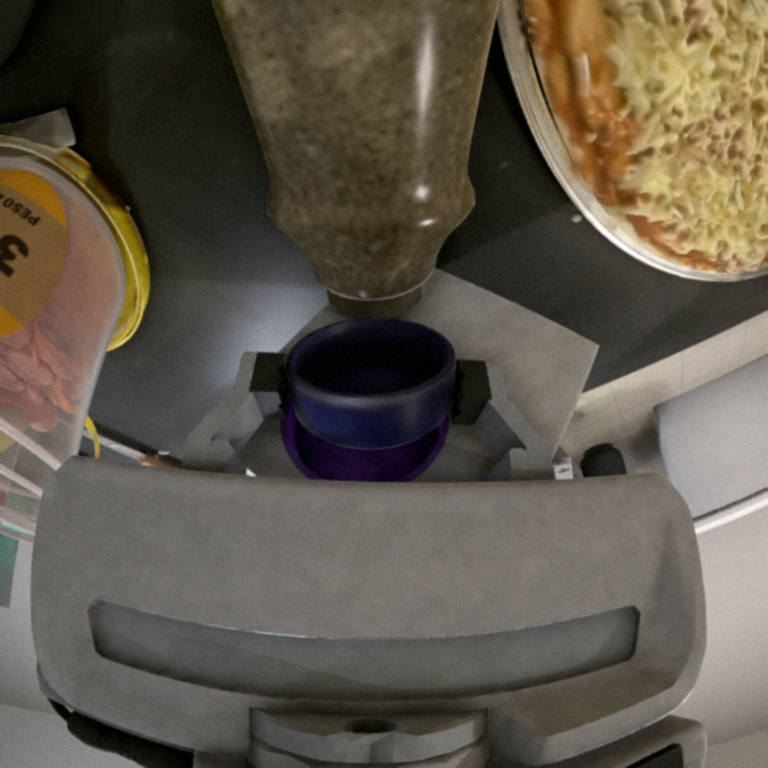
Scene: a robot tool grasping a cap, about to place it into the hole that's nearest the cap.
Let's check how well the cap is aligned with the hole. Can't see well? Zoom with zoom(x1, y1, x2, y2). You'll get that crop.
zoom(150, 210, 510, 570)
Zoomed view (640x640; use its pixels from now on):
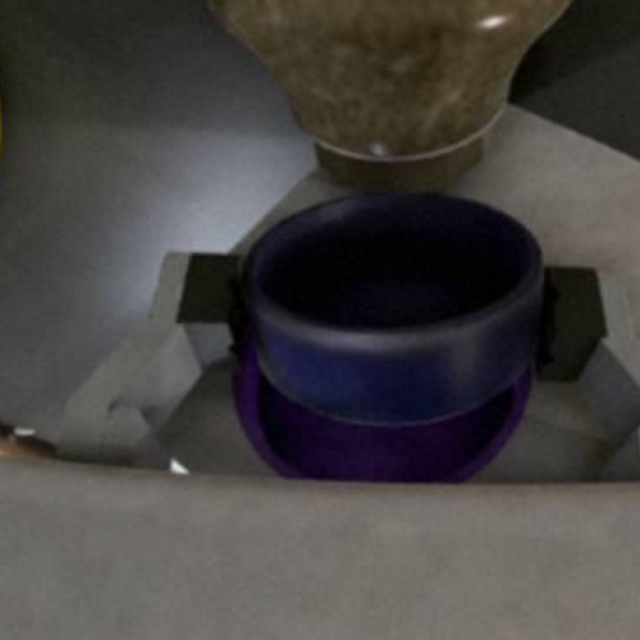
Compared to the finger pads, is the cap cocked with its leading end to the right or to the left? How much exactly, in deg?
right, 5°
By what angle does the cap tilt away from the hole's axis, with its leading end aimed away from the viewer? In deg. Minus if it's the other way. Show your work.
If it were straight, the cap would be seen about 31° from end-on
It's seen about 55° from end-on
Its rear end leans 55 - 31 = 24° away from the viewer, so its leading end points toward the viewer
Final answer: -24
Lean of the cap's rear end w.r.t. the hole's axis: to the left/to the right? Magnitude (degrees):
right, 5°
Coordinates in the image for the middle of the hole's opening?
(379, 360)
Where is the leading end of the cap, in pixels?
(396, 336)
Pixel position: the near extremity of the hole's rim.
(400, 491)
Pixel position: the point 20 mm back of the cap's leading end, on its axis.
(391, 249)
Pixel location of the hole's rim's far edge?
(362, 252)
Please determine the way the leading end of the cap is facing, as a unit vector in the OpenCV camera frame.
[0.03, 0.84, 0.54]
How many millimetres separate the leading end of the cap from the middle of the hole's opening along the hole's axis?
11.2 mm
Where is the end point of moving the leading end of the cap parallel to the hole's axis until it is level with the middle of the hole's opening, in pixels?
(399, 363)
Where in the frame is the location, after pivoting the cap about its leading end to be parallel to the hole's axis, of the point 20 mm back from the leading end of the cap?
(388, 279)
